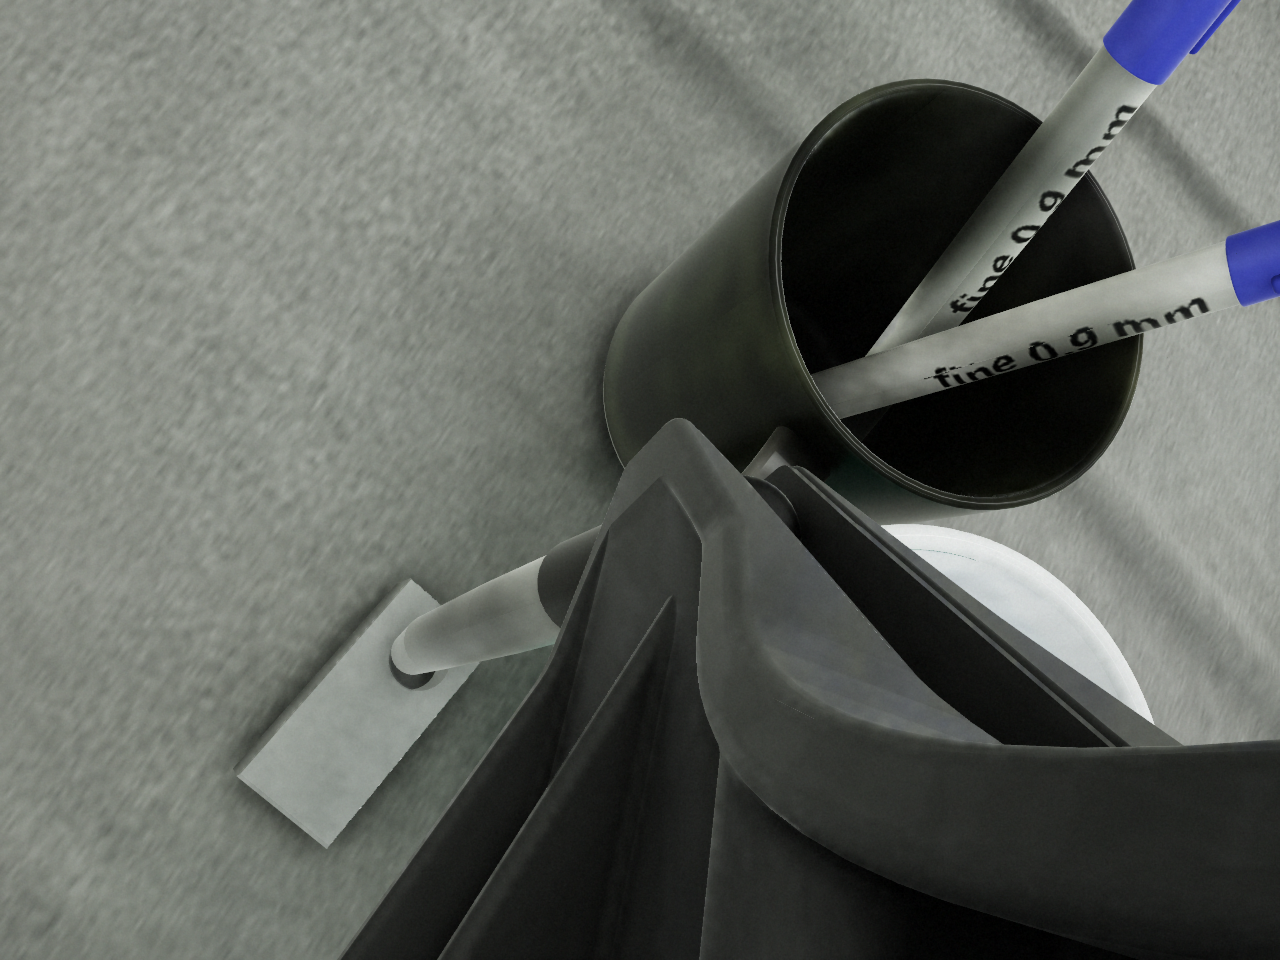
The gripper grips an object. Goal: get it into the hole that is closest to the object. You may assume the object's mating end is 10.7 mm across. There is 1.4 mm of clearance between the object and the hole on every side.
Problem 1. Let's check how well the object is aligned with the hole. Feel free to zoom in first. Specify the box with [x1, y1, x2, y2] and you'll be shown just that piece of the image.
[360, 590, 490, 720]
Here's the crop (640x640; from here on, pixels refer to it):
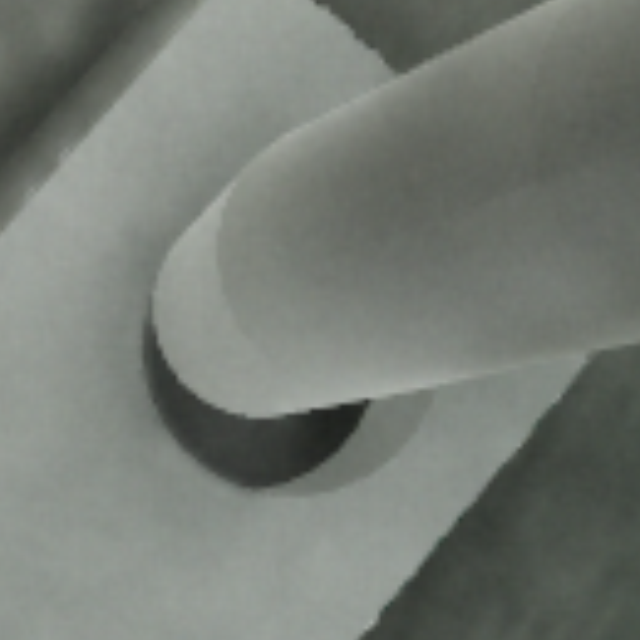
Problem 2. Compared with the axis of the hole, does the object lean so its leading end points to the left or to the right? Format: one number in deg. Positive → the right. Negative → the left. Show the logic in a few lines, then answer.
Leading end at (251, 314)
50 mm back along its center line: (557, 150)
If it were straight, that would be at (496, 297)
The difference has a component of 59.4 px to the right
At about 27.36 px/mm, that's 59.4 / 27.36 = 2.2 mm
Its back end leans asin(2.2 / 50) = 3° that way, so its leading end points to the left
=> -3
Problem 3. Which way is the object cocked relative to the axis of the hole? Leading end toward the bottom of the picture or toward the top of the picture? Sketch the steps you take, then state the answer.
Leading end at (251, 314)
50 mm back along its center line: (557, 150)
If it were straight, that would be at (496, 297)
The difference has a component of 147.4 px toward the top of the picture
At about 27.98 px/mm, that's 147.4 / 27.98 = 5.3 mm
Its back end leans asin(5.3 / 50) = 6° that way, so its leading end points toward the bottom of the picture
=> Down
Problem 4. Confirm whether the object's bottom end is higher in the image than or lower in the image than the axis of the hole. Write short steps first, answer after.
Leading end at (251, 314), hole at (294, 343)
Gap along the axis ≈ 2.6 mm
Pushed straight in, it lands at (240, 315)
Its miss has a component of 28.7 px toward the top of the picture
Scale that way ≈ 22.81 px/mm
Offset = 28.7 / 22.81 = 1.3 mm
=> Higher
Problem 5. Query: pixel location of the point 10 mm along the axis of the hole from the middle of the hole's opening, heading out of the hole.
(336, 342)
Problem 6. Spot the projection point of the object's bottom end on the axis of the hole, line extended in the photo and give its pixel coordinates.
(304, 343)
